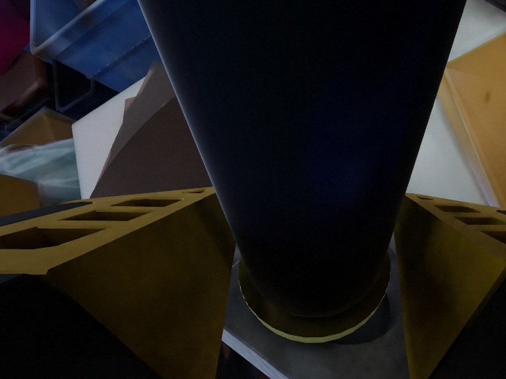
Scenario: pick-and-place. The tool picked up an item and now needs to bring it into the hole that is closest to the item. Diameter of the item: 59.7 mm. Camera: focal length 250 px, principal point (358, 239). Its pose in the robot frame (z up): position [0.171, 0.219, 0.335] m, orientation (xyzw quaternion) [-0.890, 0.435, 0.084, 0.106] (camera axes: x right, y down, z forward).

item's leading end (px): (318, 268)
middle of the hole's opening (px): (346, 277)
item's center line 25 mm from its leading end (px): (317, 237)
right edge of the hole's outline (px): (408, 292)
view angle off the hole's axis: 30.0°
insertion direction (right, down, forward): [-0.20, 0.59, 0.78]
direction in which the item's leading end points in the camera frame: [-0.13, 0.52, 0.84]
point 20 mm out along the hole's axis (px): (355, 253)
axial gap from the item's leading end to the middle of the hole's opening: 8.7 mm
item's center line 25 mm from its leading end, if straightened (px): (323, 232)
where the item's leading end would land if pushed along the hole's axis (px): (316, 278)
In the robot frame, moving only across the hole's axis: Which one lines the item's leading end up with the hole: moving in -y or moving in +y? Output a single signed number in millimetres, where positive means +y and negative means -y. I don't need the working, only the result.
-9.5
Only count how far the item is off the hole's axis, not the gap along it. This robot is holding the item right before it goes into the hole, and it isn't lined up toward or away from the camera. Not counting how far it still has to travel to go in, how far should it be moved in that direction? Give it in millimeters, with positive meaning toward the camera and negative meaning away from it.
-4.3 mm
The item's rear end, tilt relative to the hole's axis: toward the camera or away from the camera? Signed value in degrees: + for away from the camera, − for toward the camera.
-6.2
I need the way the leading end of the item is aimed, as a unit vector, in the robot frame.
[-0.54, 0.00, -0.84]
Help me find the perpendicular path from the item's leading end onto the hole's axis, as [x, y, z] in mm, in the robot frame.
[8.1, -9.5, -6.7]
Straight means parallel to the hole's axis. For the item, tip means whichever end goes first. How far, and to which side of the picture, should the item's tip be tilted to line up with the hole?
3.5° to the left
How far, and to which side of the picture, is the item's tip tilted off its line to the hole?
3.5° to the right
